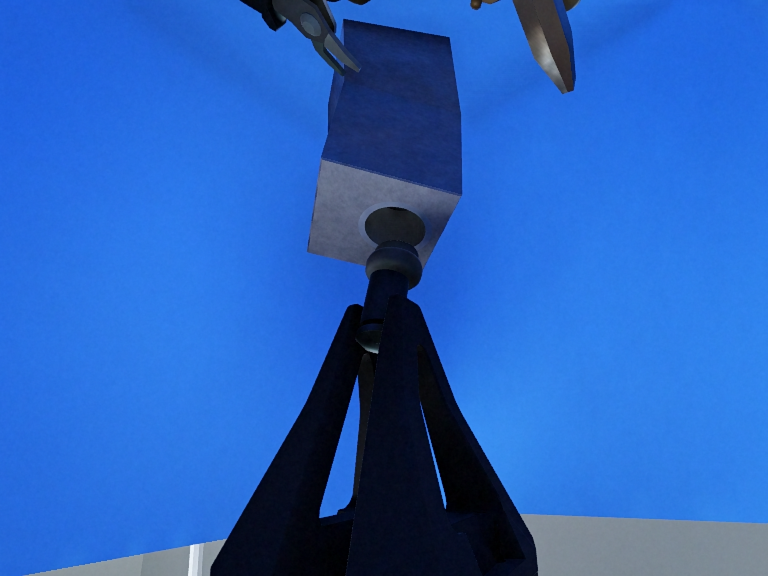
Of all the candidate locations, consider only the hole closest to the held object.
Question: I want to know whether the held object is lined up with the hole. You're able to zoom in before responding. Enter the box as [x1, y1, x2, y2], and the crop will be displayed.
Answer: [320, 160, 480, 320]
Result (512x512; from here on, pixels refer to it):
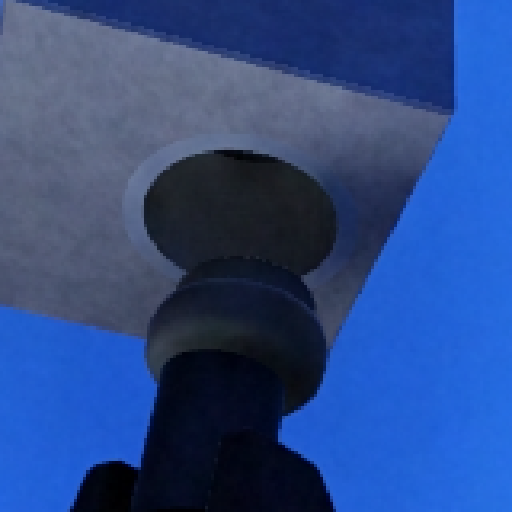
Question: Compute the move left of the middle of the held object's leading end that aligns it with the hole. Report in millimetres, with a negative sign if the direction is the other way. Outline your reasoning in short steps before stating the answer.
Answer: Leading end at x=246, y=295, hole at x=240, y=222
Gap along the axis ≈ 8.6 mm
Pushed straight in, it lands at x=252, y=237
Its miss has a component of 13.6 px right
Scale that way ≈ 9.12 px/mm
Offset = 13.6 / 9.12 = 1.5 mm
=> 1.5
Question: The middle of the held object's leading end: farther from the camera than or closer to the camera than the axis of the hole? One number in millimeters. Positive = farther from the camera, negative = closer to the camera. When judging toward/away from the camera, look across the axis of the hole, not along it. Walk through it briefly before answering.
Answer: Leading end at x=246, y=295, hole at x=240, y=222
Gap along the axis ≈ 8.6 mm
Pushed straight in, it lands at x=252, y=237
Its miss has a component of 13.2 px farther from the camera
Scale that way ≈ 6.41 px/mm
Offset = 13.2 / 6.41 = 2.1 mm
=> 2.1
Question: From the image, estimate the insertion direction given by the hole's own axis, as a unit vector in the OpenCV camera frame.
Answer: [0.10, -0.80, 0.59]
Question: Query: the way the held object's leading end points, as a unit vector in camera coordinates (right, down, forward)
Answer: [0.13, -0.80, 0.59]
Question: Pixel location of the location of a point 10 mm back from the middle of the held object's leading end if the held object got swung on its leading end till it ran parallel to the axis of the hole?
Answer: x=238, y=368
